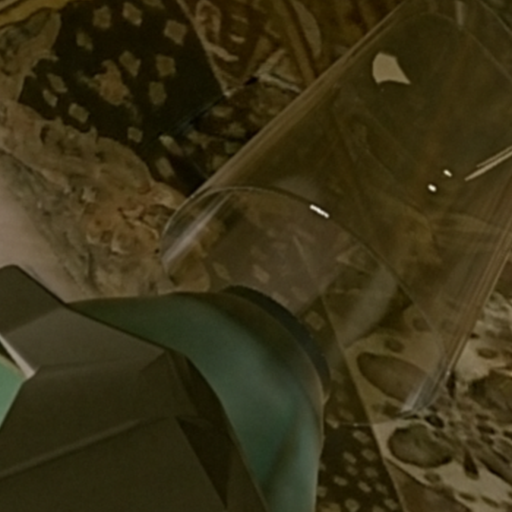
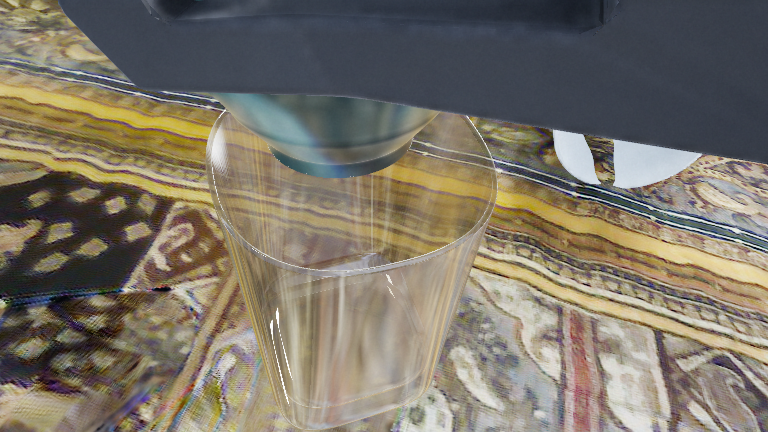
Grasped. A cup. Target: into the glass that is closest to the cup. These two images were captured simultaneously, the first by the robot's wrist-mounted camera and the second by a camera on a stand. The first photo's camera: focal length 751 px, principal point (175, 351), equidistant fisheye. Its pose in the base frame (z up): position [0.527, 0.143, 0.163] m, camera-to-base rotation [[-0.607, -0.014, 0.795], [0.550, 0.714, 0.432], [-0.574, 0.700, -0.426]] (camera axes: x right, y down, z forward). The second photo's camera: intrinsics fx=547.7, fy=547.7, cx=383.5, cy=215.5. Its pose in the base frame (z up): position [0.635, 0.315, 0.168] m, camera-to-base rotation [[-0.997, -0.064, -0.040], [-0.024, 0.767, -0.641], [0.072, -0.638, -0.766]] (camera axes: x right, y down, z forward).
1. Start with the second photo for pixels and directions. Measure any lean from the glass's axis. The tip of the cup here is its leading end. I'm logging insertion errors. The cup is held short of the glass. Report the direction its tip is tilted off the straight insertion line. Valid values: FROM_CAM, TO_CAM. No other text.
TO_CAM
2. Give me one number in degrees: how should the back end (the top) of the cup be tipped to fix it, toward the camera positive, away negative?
+7°
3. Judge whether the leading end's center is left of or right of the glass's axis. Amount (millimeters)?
2.8 mm left
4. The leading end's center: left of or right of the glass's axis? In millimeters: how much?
2.8 mm left
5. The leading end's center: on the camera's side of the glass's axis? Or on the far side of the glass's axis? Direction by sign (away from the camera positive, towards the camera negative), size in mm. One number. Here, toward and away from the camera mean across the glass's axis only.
-1.4
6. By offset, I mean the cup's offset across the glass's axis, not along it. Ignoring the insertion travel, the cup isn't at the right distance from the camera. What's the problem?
It's too close to the camera.
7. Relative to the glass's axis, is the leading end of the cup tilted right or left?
Right
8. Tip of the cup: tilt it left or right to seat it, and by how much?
Left by 4°
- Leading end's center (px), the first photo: (268, 348)
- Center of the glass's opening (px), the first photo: (292, 318)
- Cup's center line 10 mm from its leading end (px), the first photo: (238, 378)
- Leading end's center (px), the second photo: (340, 132)
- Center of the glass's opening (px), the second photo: (352, 154)
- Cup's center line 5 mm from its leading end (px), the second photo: (339, 113)
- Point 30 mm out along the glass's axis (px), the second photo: (356, 43)
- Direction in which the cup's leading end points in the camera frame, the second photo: [-0.01, 0.73, 0.68]
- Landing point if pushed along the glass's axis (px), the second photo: (340, 157)
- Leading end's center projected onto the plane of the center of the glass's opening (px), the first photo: (287, 323)
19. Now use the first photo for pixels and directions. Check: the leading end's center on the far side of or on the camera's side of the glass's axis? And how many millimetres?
3.1 mm to the far side
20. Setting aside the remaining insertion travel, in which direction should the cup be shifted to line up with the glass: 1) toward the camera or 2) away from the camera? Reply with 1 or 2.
1
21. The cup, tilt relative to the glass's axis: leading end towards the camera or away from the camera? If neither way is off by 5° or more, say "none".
none
